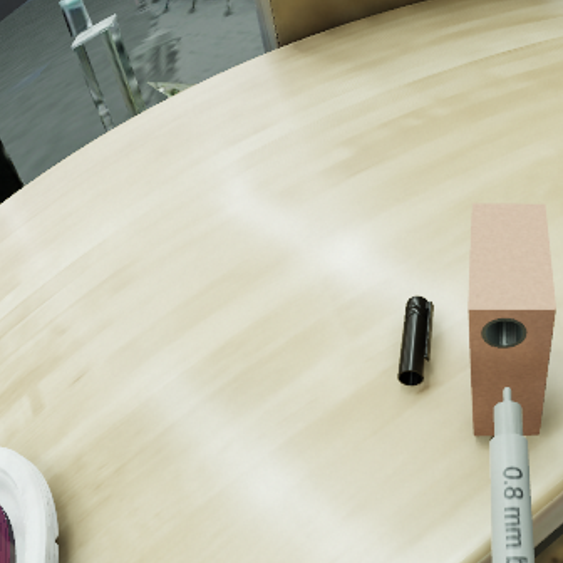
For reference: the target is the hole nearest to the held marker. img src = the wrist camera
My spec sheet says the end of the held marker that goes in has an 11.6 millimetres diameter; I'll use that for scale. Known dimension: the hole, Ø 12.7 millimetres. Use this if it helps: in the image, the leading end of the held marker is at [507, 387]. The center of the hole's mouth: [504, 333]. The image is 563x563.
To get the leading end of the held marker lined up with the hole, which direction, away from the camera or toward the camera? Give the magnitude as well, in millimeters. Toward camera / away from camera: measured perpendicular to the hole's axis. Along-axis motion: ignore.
Toward, 2.0 mm
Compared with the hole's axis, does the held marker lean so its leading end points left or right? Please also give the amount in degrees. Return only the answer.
0°
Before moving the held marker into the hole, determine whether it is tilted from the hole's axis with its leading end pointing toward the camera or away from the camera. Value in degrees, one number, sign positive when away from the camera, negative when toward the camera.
0
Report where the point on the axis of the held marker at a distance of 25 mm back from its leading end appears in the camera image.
[509, 455]
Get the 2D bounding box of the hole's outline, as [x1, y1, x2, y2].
[485, 320, 522, 345]
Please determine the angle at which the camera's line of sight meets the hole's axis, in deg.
48°
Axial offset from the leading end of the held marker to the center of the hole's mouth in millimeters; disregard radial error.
21.5 mm
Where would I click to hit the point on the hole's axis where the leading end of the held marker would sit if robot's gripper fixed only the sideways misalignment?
[505, 384]
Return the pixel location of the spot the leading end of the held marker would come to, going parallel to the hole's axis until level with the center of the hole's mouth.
[505, 337]
